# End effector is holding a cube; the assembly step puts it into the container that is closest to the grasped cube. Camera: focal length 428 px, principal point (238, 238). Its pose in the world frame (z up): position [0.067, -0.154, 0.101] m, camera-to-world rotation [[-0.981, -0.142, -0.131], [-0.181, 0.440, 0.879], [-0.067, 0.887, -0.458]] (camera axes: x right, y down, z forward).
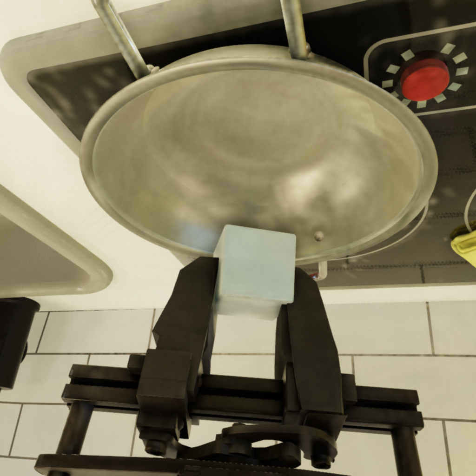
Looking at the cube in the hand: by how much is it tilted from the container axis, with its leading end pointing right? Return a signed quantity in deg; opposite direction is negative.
0
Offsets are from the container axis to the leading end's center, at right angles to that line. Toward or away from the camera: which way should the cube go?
Toward the camera
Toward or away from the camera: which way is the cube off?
Away from the camera
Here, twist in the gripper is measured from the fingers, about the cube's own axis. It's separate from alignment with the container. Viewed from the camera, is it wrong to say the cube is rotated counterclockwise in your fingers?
Yes
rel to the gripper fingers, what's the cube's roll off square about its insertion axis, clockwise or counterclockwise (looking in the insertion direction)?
clockwise
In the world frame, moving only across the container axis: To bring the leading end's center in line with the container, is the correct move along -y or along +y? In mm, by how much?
27 mm -y
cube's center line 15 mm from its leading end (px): (250, 284)
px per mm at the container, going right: 3.4
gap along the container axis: 1 mm
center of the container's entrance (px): (255, 197)
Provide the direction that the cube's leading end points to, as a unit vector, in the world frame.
[0.00, -0.03, -1.00]
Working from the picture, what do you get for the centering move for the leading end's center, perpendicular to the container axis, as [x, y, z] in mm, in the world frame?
[5.3, -26.7, 0.0]
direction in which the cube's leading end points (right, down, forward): [0.07, -0.90, 0.43]
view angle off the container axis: 57°
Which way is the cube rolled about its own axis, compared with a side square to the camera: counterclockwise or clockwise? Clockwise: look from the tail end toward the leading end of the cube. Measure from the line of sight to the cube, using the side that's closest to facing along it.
clockwise
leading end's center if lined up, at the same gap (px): (254, 201)
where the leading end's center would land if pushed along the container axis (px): (253, 239)
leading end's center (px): (253, 243)
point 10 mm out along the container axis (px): (253, 227)
